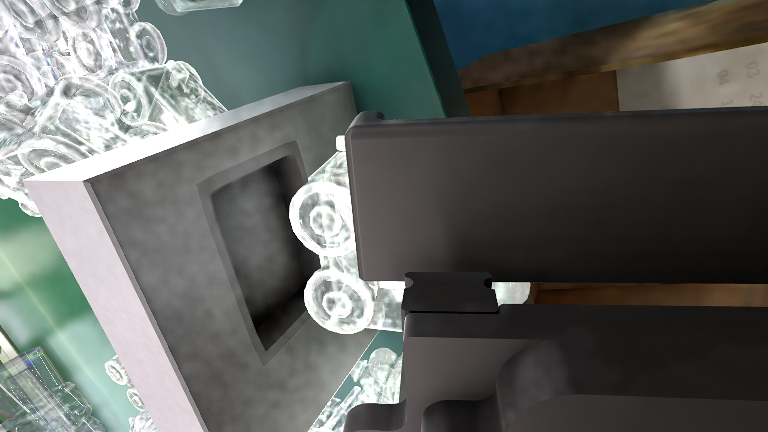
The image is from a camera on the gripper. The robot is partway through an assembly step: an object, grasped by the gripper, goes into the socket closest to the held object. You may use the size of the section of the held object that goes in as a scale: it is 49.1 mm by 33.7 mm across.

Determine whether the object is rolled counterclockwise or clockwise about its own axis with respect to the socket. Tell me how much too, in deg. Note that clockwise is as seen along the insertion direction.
Clockwise, 1 deg

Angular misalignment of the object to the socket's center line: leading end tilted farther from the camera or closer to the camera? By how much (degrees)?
Closer, 16 deg

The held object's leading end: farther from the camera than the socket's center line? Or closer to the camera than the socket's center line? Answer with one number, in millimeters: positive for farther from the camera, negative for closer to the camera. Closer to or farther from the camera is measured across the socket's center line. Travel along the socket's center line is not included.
6.0

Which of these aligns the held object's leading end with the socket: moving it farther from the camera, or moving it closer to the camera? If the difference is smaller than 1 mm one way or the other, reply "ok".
Closer

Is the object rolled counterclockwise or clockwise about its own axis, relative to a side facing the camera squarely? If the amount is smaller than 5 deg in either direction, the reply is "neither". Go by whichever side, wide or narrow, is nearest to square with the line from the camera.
Counterclockwise

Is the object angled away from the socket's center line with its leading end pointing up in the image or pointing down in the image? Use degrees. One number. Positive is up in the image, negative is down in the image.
-3
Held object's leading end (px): (316, 236)
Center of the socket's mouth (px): (279, 248)
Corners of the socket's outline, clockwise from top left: (205, 194), (294, 148), (330, 285), (264, 354)
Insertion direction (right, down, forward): [-0.88, -0.05, 0.47]
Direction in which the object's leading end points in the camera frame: [-0.98, -0.02, 0.21]
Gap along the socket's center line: 8.9 mm
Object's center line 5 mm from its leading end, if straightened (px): (329, 237)
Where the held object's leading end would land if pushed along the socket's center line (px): (294, 234)
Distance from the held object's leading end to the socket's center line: 7.8 mm
